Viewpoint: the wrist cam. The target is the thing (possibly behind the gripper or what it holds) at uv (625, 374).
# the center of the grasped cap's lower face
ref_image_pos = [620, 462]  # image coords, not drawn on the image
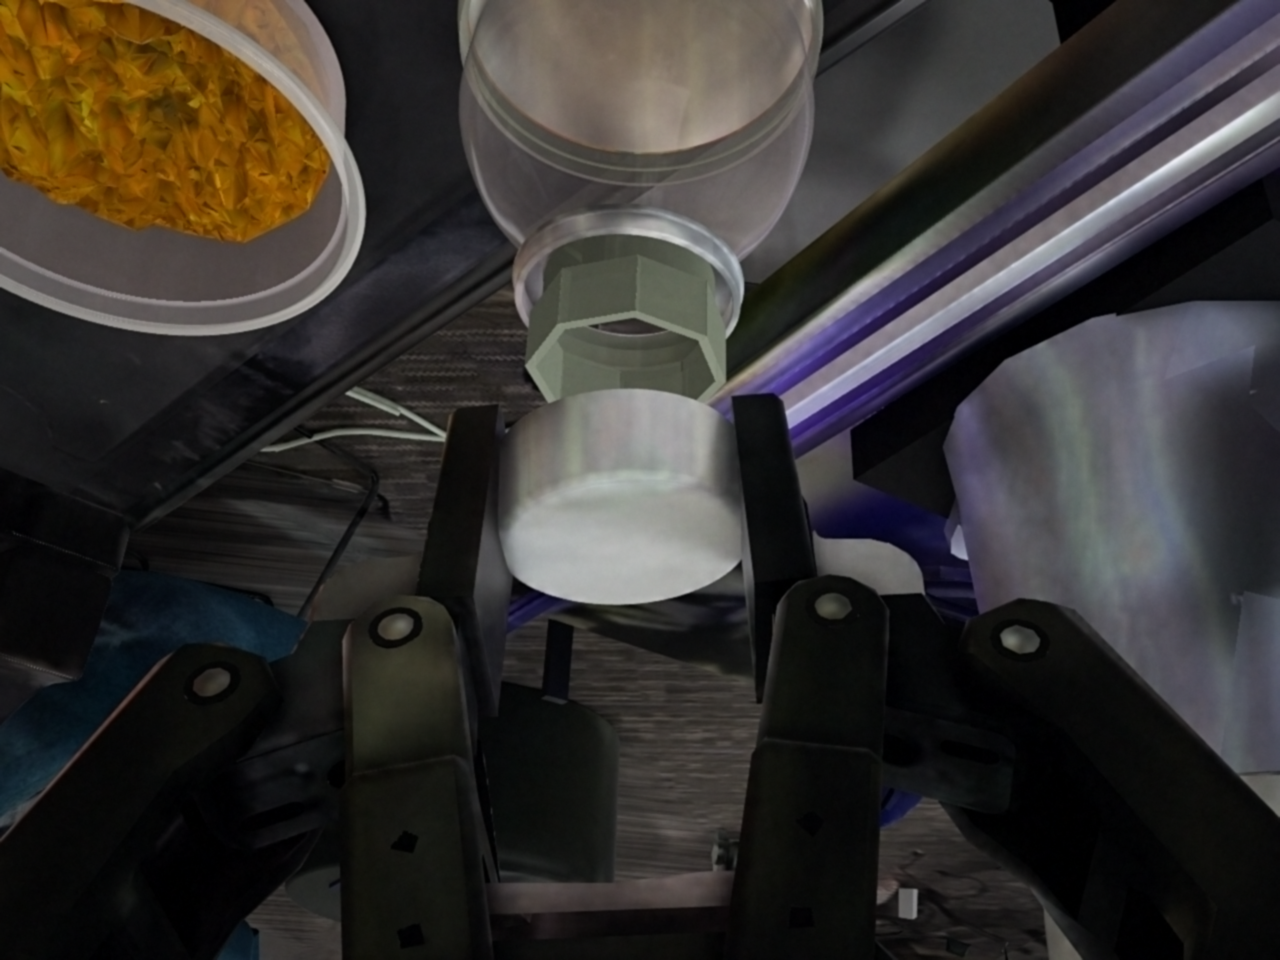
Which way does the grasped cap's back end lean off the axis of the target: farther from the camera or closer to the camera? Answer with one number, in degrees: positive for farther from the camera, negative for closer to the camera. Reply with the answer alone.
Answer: -1
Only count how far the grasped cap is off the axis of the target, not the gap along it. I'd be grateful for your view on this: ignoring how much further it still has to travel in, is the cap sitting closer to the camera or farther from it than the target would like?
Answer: closer
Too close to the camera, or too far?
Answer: Too close.
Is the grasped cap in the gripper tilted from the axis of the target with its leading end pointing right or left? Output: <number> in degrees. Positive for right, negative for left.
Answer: -5
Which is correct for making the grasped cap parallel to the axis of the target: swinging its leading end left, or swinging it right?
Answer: right
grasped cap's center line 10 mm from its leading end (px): [623, 524]
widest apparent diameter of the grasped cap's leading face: 251 px
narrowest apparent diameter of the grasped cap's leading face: 137 px
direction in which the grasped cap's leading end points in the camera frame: [-0.05, -0.85, 0.53]
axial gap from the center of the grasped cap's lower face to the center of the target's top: 16.1 mm
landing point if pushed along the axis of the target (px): [625, 367]
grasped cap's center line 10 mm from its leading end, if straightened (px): [617, 525]
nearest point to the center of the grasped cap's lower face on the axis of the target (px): [621, 468]
